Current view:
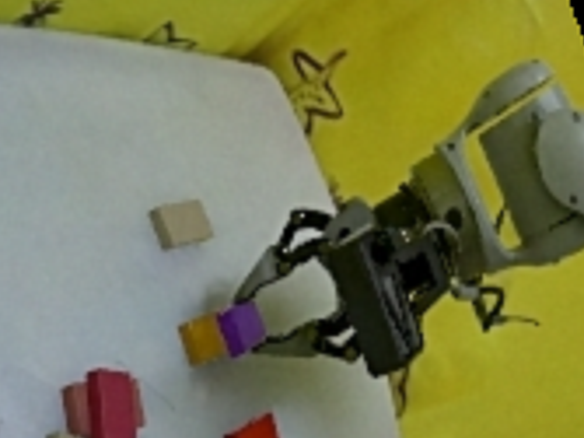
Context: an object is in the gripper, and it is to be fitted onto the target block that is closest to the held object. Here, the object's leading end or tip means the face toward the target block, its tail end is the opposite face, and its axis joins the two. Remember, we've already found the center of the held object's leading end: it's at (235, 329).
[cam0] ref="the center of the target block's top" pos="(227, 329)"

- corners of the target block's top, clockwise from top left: (188, 321), (247, 298), (261, 337), (202, 364)
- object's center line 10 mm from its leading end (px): (246, 324)
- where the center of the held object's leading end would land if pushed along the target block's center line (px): (215, 337)

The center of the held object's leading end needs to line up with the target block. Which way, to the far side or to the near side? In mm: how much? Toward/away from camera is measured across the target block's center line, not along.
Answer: Unclear from this view: somewhere between 2.0 mm to the far side and 22.0 mm to the far side. A closer look or another angle would help.

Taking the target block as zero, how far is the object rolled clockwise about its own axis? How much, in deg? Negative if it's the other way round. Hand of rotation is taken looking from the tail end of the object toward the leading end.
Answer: -4

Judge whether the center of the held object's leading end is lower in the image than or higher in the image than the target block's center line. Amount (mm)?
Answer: Unclear from this view: somewhere between 6.0 mm higher and 4.0 mm lower. I'd look again from closer, or from another side.

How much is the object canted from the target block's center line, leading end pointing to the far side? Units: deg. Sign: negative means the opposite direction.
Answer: -12
